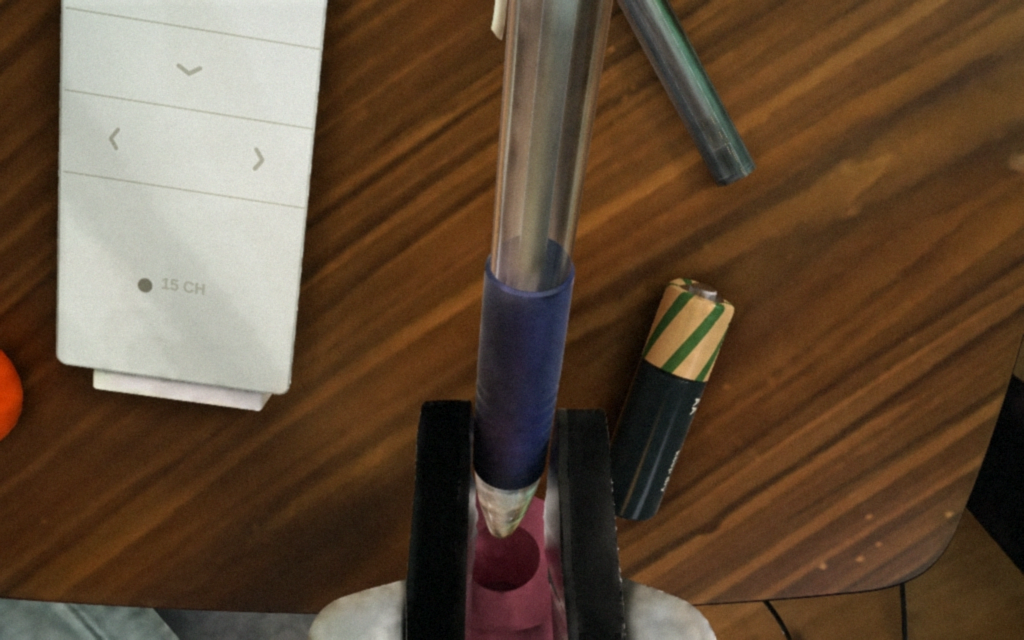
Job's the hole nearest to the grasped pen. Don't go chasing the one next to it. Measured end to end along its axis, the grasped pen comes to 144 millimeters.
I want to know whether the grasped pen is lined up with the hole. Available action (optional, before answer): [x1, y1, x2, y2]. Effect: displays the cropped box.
[350, 290, 700, 640]
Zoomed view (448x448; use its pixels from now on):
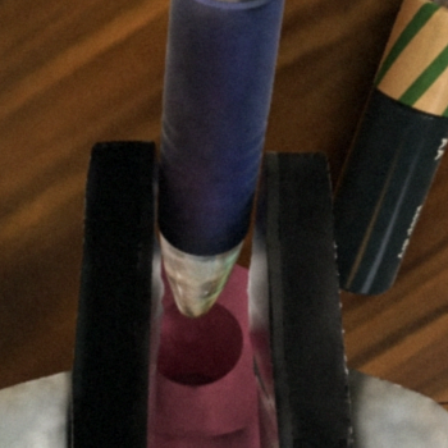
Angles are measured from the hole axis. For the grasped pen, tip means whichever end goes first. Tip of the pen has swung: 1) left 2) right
1
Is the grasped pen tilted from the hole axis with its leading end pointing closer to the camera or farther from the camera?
farther
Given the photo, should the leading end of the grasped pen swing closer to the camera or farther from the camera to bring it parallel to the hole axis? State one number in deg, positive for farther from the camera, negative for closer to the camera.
-4.6
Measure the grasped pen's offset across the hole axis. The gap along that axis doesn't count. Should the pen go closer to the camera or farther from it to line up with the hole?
Closer
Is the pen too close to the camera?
No.
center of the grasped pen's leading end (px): (194, 305)
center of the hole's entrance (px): (194, 340)
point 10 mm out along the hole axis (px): (197, 292)
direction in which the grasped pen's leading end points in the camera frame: [-0.07, 0.70, 0.72]
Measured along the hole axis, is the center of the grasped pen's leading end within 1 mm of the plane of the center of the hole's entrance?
no
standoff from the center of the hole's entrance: 5.1 mm
